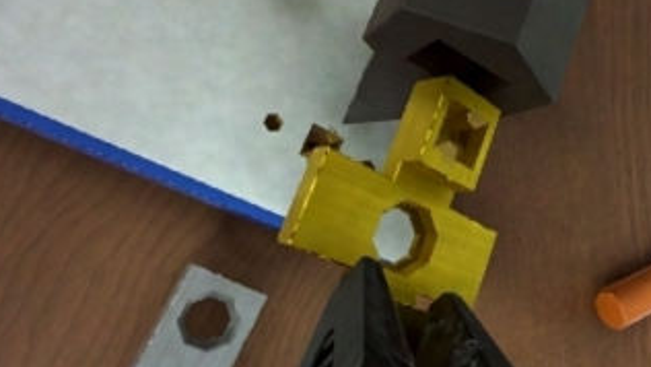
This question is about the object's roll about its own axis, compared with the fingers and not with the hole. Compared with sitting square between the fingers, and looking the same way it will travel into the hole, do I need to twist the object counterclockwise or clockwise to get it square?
counterclockwise
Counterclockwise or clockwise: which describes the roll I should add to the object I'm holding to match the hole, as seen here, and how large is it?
Counterclockwise, 10°.
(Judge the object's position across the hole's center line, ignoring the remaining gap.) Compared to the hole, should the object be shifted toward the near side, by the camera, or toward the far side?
Toward the near side, 4.6 mm.
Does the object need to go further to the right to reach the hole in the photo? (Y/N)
N
